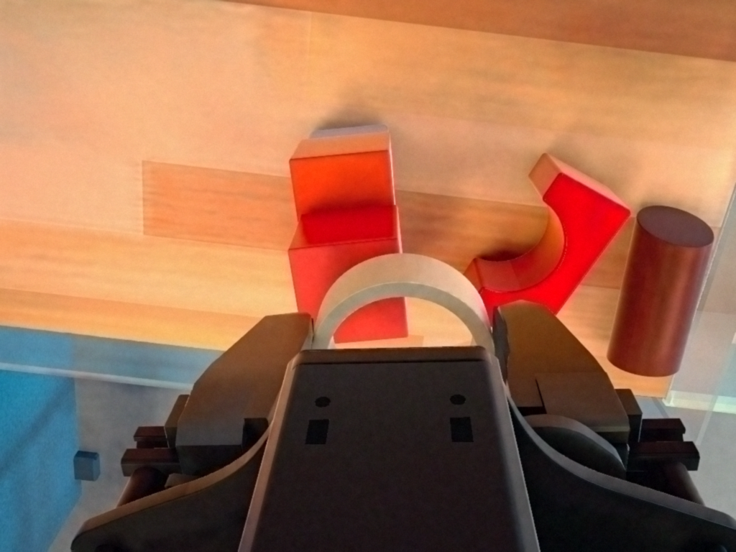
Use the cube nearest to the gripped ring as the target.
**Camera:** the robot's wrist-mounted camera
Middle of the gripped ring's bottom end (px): (402, 331)
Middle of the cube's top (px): (348, 295)
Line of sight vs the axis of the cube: 25 degrees
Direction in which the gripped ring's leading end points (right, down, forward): [0.04, -0.43, 0.90]
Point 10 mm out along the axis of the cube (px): (346, 312)
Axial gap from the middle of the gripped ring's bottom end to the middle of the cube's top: 20.8 mm
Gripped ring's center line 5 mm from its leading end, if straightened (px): (402, 341)
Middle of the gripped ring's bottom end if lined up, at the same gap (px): (343, 332)
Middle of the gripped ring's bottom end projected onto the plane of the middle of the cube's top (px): (401, 294)
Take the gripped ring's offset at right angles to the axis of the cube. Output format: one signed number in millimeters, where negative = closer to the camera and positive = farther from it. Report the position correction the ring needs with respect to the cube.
1.3
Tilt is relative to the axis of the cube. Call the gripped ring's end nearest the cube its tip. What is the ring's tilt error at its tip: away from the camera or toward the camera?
The tip is off by 2° toward the camera.
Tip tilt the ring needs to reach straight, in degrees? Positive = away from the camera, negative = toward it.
+2°
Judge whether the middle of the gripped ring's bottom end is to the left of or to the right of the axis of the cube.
Right
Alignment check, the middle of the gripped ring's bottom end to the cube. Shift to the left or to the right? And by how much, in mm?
Left, 13.9 mm
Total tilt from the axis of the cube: 2 degrees
